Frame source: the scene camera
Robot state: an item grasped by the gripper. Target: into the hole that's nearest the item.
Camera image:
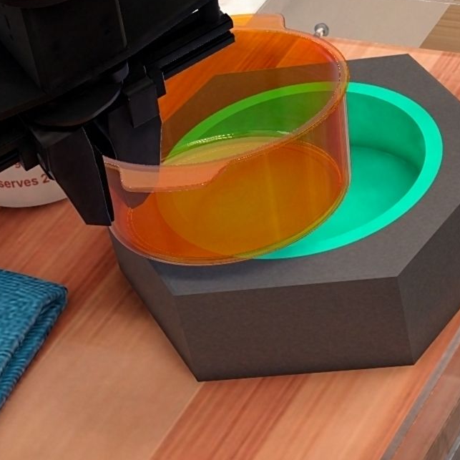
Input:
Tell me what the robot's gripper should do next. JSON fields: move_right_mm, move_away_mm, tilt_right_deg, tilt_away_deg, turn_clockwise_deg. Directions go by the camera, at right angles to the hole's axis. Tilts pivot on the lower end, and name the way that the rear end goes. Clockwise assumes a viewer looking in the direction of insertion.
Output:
{"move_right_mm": 23.6, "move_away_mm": 15.4, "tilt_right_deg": -1, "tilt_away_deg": -5, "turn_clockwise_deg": 0}

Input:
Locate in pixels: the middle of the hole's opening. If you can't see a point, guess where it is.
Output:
[297, 165]

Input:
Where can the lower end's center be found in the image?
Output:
[230, 200]

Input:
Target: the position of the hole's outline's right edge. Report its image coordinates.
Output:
[423, 135]

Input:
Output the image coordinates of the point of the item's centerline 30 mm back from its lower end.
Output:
[212, 119]

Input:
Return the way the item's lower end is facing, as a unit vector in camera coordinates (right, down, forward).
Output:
[0.18, 0.83, 0.52]

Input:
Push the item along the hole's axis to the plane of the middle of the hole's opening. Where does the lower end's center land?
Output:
[232, 209]

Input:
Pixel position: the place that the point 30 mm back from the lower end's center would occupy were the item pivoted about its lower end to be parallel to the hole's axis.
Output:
[211, 124]
